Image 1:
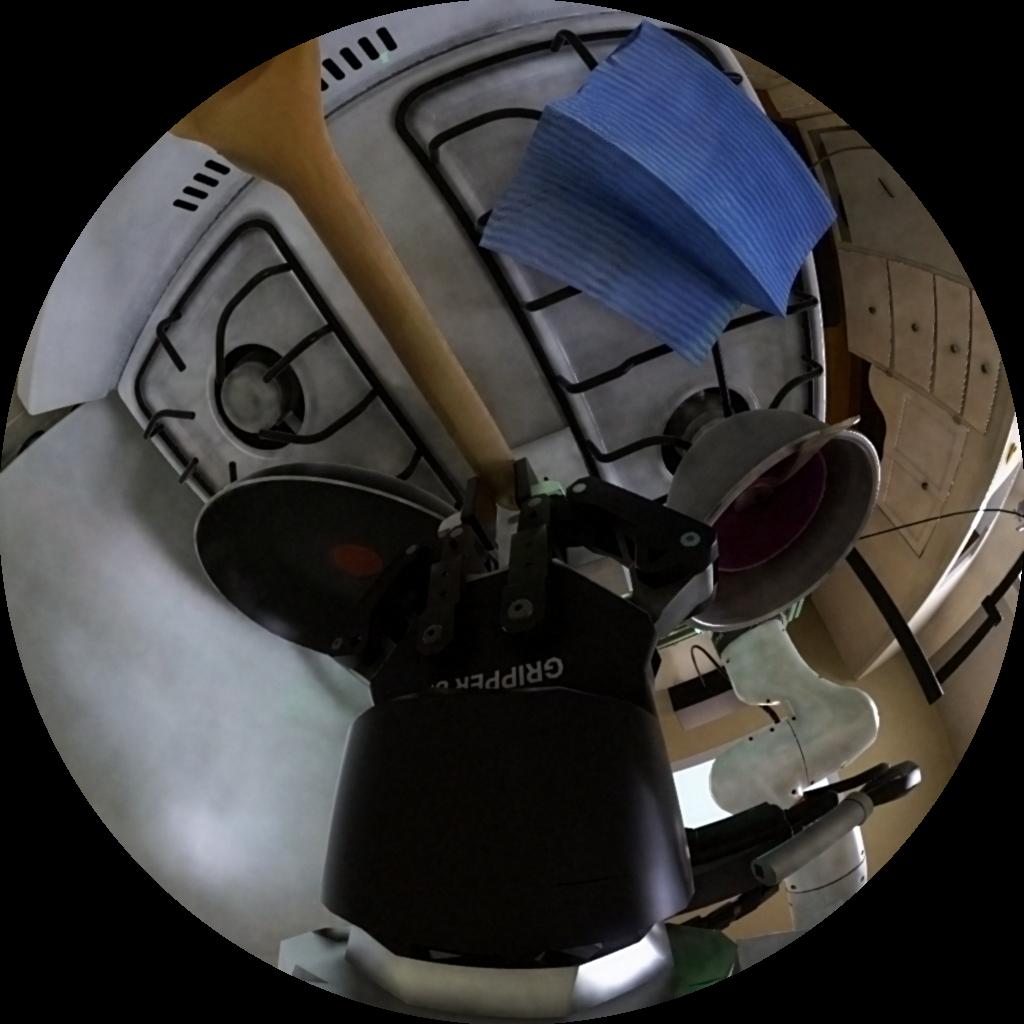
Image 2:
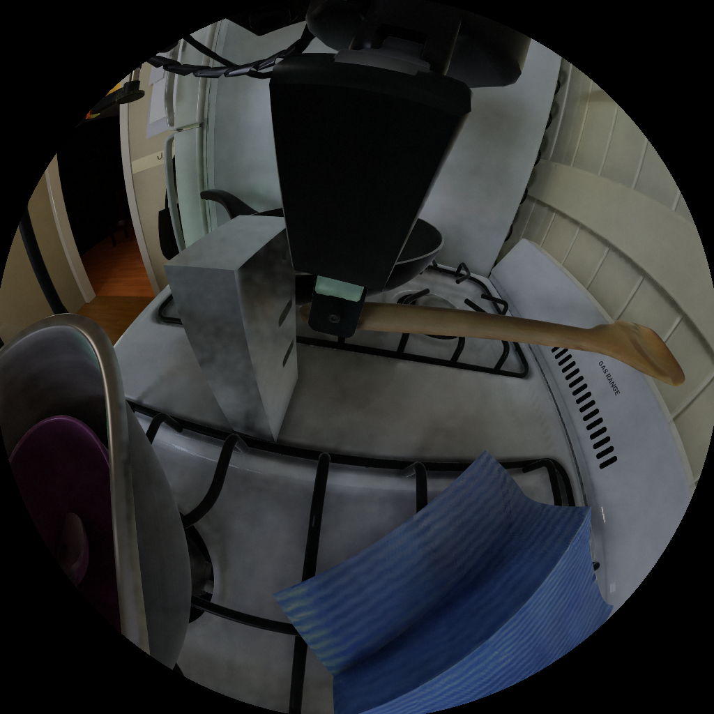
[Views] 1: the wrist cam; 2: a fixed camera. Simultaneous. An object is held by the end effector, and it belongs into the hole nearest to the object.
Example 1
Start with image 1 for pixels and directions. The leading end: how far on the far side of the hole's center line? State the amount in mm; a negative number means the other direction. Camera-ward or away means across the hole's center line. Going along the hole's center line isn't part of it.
-2

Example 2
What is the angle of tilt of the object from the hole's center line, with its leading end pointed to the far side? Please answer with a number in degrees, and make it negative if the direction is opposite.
10

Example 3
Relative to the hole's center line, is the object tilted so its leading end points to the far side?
yes
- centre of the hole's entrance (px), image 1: [524, 515]
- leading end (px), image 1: [518, 506]
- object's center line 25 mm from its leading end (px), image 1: [500, 477]
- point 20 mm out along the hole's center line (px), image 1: [510, 489]
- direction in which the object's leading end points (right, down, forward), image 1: [0.38, 0.57, 0.73]
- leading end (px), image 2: [300, 312]
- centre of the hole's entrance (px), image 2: [285, 312]
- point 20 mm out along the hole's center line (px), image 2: [320, 318]
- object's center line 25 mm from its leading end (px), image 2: [346, 313]
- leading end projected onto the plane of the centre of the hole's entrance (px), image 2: [285, 309]
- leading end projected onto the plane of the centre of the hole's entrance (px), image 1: [524, 517]

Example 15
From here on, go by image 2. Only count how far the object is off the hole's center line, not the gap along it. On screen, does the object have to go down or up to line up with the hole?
Down

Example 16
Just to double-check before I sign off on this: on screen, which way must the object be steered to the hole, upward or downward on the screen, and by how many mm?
Downward, 1 mm
